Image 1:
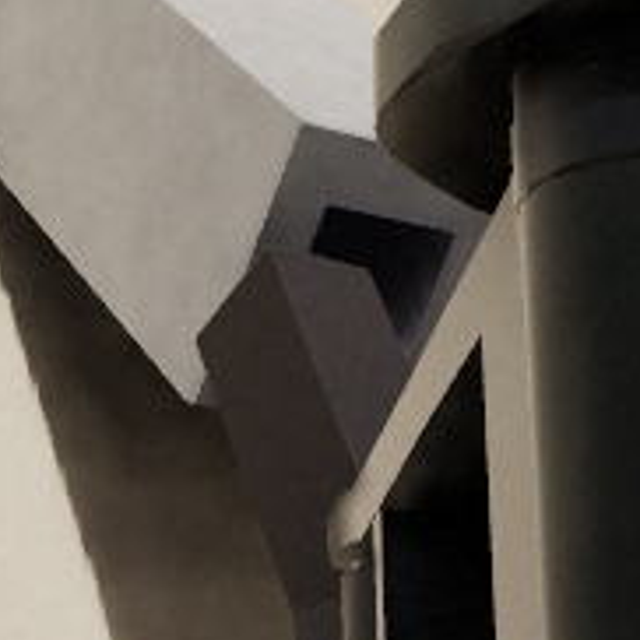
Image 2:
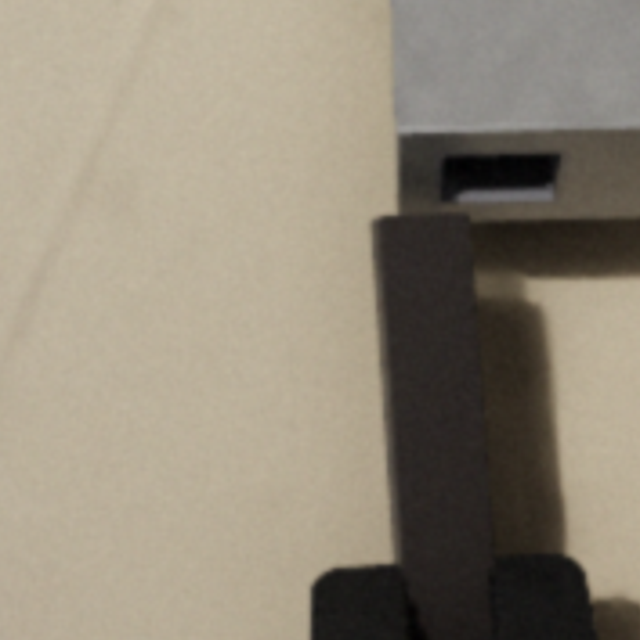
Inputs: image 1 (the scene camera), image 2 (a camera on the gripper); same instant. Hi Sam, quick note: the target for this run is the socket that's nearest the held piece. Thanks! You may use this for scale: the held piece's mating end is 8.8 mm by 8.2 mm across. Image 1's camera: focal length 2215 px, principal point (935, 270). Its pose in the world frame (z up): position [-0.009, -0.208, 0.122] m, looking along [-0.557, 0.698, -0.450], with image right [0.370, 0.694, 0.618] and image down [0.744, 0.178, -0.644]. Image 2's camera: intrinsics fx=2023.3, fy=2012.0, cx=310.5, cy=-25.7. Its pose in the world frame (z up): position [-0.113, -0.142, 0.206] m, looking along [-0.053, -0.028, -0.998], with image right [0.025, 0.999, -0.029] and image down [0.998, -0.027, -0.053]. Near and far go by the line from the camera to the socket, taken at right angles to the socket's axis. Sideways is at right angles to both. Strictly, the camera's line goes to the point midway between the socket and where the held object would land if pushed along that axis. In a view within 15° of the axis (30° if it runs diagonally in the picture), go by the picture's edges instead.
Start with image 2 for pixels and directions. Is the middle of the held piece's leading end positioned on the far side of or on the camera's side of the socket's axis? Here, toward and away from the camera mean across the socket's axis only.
Far side
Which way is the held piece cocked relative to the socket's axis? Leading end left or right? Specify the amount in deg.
0.5° left
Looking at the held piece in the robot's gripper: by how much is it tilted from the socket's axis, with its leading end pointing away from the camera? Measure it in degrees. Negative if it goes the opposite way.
-21.0
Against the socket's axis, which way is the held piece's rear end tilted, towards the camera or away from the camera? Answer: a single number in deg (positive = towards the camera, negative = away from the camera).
-21.0
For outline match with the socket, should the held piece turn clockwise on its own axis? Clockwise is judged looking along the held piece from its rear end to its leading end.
No
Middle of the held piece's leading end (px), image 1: (281, 301)
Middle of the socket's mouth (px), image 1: (365, 290)
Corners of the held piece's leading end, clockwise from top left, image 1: (266, 240), (370, 267), (295, 359), (191, 337)
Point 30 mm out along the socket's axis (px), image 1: (586, 501)
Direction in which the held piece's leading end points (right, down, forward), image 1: [-0.43, -0.70, 0.57]
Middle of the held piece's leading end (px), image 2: (418, 214)
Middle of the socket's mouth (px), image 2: (499, 179)
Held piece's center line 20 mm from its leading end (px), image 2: (432, 452)
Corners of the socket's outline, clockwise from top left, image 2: (442, 156), (561, 153), (553, 200), (440, 203)
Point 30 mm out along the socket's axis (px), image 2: (520, 531)
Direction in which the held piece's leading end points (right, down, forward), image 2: [-0.05, -0.99, 0.13]
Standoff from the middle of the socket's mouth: 2.7 mm
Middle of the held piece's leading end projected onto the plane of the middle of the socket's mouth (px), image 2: (417, 185)
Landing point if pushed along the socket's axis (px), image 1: (264, 284)
